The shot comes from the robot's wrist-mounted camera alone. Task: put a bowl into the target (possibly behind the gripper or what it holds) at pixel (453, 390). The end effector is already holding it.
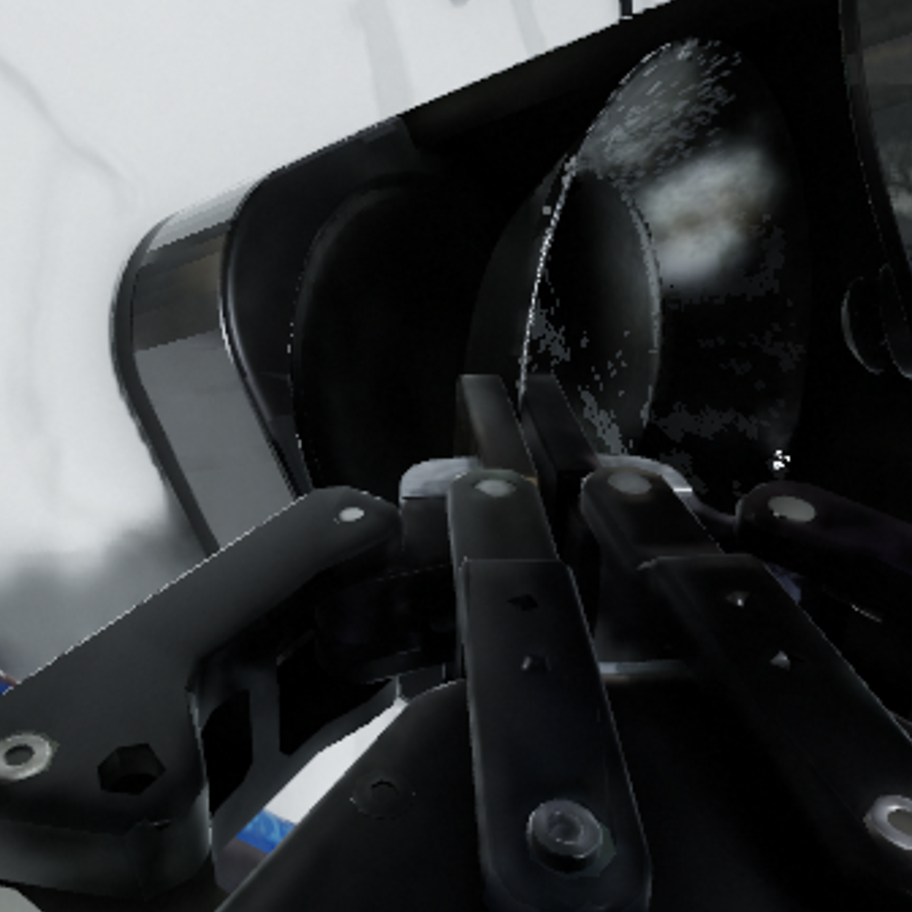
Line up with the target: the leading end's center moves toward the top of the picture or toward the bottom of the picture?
down
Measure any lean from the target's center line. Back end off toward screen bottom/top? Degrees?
Toward screen bottom, 15°
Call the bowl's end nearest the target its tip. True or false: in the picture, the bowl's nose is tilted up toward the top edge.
True
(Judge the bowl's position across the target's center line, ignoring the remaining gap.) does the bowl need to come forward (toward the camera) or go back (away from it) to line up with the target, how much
back, 11 mm
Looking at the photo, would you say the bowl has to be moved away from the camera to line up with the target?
Yes
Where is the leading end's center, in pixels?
(574, 360)
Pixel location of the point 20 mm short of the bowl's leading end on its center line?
(656, 370)
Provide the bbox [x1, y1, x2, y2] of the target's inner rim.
[293, 174, 573, 619]
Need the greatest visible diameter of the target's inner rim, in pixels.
452 px
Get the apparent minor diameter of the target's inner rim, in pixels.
273 px
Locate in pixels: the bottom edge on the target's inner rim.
(494, 613)
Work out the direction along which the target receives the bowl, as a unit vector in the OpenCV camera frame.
[-0.72, 0.17, 0.67]
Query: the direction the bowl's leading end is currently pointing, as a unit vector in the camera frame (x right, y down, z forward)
[-0.73, -0.10, 0.68]
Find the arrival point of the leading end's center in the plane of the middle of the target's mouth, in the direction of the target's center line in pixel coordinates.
(426, 386)
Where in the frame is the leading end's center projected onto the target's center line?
(599, 365)
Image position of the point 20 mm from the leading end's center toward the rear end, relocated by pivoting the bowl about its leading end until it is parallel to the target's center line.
(655, 345)
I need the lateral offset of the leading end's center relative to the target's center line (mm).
11 mm
